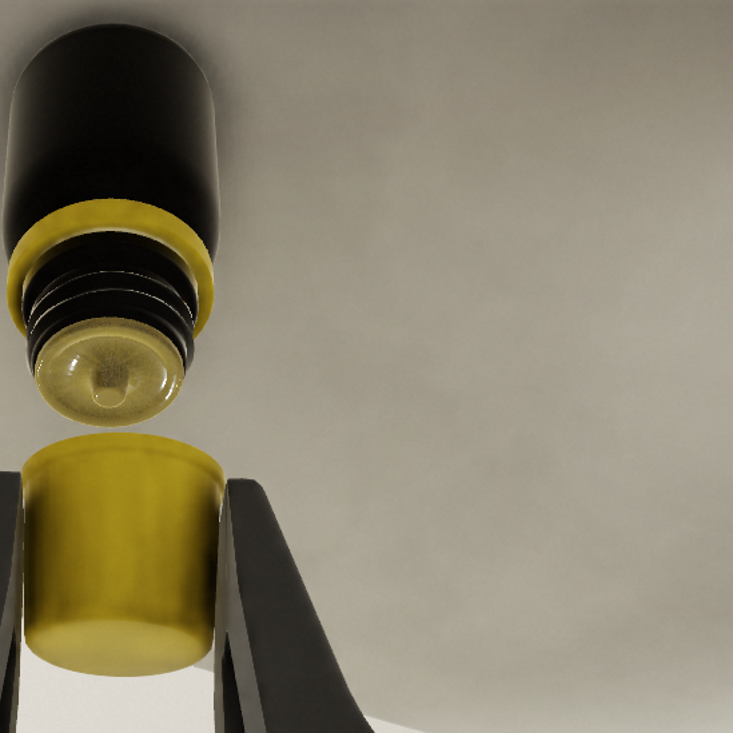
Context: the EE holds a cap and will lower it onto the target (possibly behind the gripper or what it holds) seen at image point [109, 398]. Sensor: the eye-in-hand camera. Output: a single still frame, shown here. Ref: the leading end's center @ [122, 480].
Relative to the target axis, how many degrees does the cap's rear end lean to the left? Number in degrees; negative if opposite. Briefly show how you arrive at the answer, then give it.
Leading end at [122, 480]
10 mm back along its center line: [120, 566]
If it were straight, that would be at [122, 555]
The difference has a component of 1.9 px to the left
At about 9.78 px/mm, that's 1.9 / 9.78 = 0.2 mm
Its rear end leans asin(0.2 / 10) = 1° that way, so its leading end points to the right
So: +1

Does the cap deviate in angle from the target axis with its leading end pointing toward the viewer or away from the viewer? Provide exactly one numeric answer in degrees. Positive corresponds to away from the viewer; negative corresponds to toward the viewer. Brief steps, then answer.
Leading end at [122, 480]
10 mm back along its center line: [120, 566]
If it were straight, that would be at [122, 555]
The difference has a component of 14.3 px away from the viewer
At about 5.9 px/mm, that's 14.3 / 5.9 = 2.4 mm
Its rear end leans asin(2.4 / 10) = 14° that way, so its leading end points toward the viewer
So: -14

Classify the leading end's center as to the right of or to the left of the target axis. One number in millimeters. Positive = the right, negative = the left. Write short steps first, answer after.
Leading end at [122, 480], target at [109, 398]
Gap along the axis ≈ 4.1 mm
Pushed straight on, it lands at [122, 450]
Its miss has a component of 13.9 px to the right
Scale that way ≈ 9.48 px/mm
Offset = 13.9 / 9.48 = 1.5 mm
So: +1.5

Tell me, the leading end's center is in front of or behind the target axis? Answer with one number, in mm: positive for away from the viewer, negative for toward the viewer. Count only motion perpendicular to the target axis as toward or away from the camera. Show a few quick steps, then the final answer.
Leading end at [122, 480], target at [109, 398]
Gap along the axis ≈ 4.1 mm
Pushed straight on, it lands at [122, 450]
Its miss has a component of 52.4 px away from the viewer
Scale that way ≈ 6.42 px/mm
Offset = 52.4 / 6.42 = 8.2 mm
So: +8.2
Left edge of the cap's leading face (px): [20, 477]
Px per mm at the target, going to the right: 9.7
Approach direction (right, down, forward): [0.03, -0.78, 0.62]
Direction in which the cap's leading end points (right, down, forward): [0.04, -0.91, 0.41]
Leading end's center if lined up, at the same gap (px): [108, 427]
